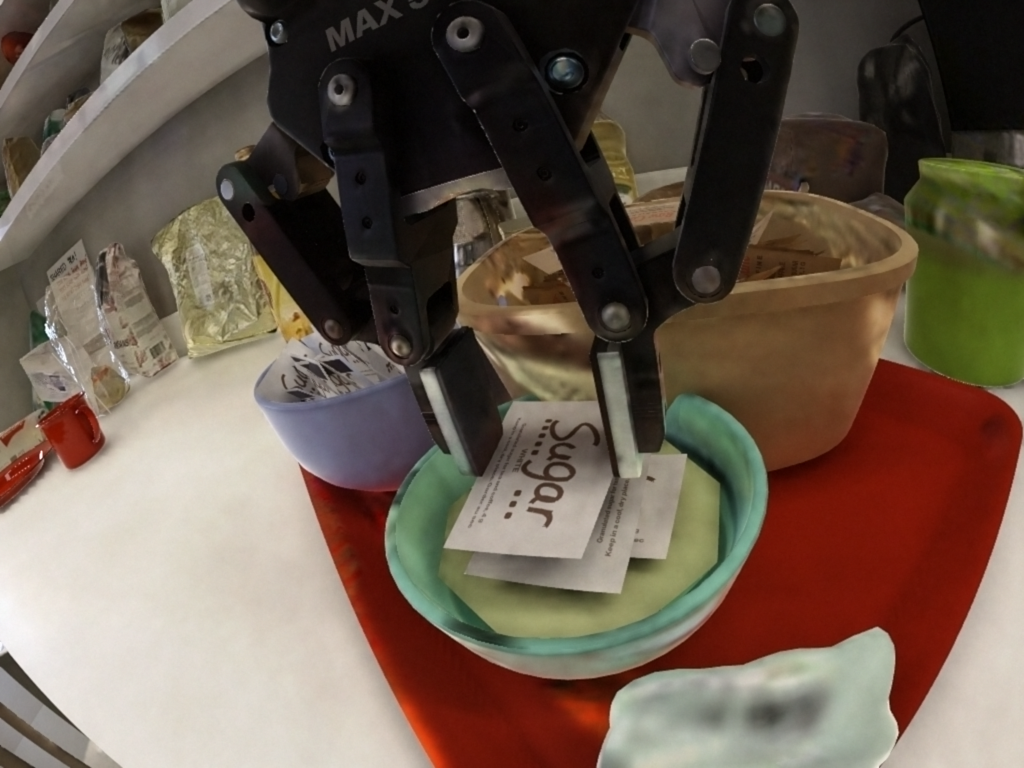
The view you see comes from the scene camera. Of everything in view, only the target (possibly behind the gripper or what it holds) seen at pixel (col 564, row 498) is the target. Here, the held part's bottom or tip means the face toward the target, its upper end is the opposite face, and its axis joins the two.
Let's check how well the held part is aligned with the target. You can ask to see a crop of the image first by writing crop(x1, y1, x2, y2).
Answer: crop(390, 330, 750, 690)
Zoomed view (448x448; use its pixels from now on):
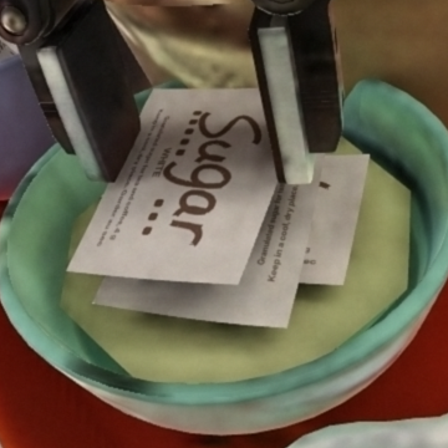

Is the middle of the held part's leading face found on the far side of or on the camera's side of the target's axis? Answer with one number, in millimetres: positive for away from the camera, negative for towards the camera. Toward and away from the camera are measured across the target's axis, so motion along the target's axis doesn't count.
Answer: 1.5

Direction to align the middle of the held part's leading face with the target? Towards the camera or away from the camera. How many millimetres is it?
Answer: towards, 1.5 mm

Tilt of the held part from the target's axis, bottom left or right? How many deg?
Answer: 0°

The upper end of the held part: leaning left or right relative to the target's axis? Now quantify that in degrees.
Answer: 0°

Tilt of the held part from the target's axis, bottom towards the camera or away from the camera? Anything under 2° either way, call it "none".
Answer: none

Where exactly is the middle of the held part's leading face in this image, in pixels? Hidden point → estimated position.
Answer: (197, 168)

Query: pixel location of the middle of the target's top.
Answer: (217, 209)

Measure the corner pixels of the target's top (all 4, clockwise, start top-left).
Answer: (180, 146), (299, 144), (267, 294), (116, 281)

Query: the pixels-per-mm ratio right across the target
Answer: 4.5

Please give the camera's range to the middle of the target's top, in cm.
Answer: 13.3 cm

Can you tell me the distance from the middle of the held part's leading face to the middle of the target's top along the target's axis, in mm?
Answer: 11.4 mm

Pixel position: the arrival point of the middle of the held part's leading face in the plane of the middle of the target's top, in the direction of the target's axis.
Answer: (207, 207)

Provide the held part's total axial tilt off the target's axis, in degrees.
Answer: 1°
